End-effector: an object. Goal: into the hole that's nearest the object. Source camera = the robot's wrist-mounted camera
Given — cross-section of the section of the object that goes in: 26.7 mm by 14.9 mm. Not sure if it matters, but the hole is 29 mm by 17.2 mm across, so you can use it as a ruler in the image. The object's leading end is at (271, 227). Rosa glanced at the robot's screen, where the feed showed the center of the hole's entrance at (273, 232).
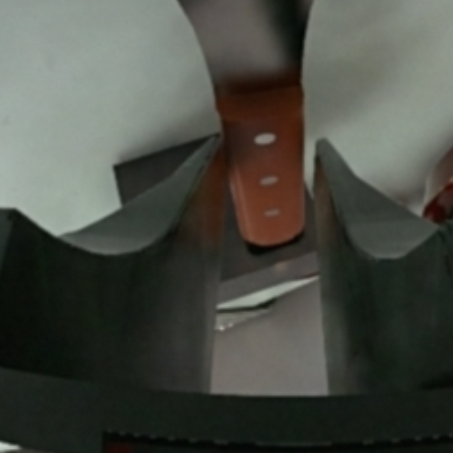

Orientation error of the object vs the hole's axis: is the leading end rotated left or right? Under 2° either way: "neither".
neither

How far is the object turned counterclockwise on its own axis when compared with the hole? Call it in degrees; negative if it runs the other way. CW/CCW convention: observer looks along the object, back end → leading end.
-9.0

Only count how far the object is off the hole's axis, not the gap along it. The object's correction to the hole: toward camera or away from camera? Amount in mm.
Away from camera, 3.6 mm.

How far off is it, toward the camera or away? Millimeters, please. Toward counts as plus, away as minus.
+3.6 mm
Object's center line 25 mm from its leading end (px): (270, 209)

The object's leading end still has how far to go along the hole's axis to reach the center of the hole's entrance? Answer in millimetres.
Unclear from this far: probably 2 to 28 mm. A closer look would settle it.
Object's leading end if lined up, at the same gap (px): (271, 219)
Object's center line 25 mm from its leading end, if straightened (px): (270, 210)
